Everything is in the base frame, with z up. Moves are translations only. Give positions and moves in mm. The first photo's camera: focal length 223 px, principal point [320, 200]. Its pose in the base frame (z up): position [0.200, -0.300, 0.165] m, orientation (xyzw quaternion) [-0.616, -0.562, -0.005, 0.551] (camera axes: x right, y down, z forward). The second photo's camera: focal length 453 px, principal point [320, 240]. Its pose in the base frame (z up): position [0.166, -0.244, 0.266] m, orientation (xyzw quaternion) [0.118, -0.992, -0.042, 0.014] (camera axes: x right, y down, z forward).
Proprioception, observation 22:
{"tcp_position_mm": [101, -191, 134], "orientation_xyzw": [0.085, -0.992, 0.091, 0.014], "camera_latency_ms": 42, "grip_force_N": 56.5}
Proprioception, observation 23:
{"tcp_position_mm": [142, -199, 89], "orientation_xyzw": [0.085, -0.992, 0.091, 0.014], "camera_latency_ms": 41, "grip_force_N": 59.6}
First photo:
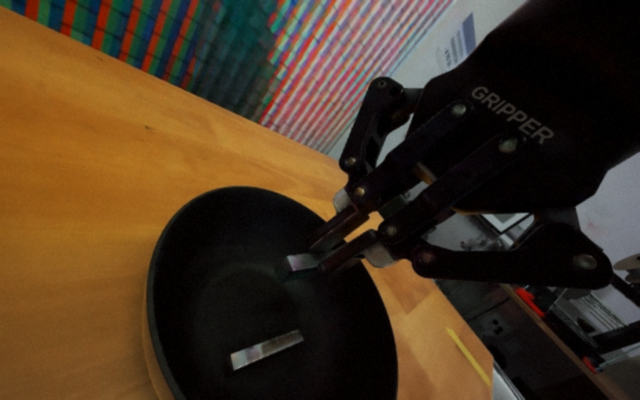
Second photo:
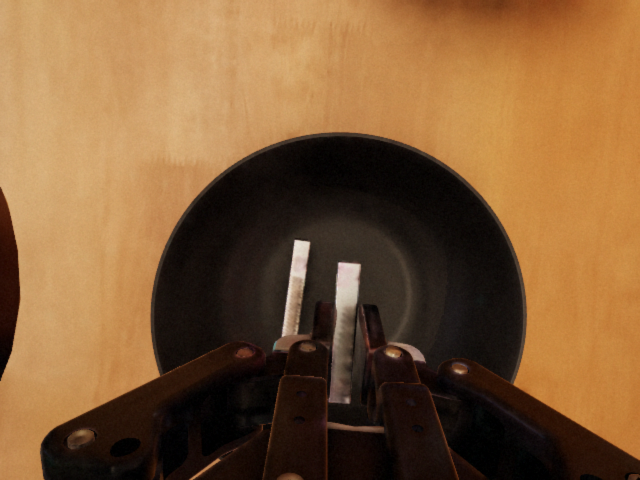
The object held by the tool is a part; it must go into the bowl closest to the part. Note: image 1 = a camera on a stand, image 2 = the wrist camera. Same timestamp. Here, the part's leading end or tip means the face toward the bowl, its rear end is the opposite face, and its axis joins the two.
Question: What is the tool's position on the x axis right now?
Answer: 142
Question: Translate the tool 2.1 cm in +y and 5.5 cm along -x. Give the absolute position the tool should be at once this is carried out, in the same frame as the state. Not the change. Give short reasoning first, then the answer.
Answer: Now at [142, -199, 89]
Move by [-55, 21, 0]
x: 142 - 55 = 87
y: -199 + 21 = -178
z: 89 + 0 = 89
So: [87, -178, 89]
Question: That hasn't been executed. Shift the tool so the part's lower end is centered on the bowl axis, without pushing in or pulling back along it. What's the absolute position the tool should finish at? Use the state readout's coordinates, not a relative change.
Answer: [142, -197, 89]
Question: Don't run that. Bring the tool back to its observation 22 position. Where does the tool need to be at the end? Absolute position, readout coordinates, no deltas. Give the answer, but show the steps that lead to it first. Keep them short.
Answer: Now at [142, -199, 89]
Move by [-41, 8, 45]
x: 142 - 41 = 101
y: -199 + 8 = -191
z: 89 + 45 = 134
So: [101, -191, 134]
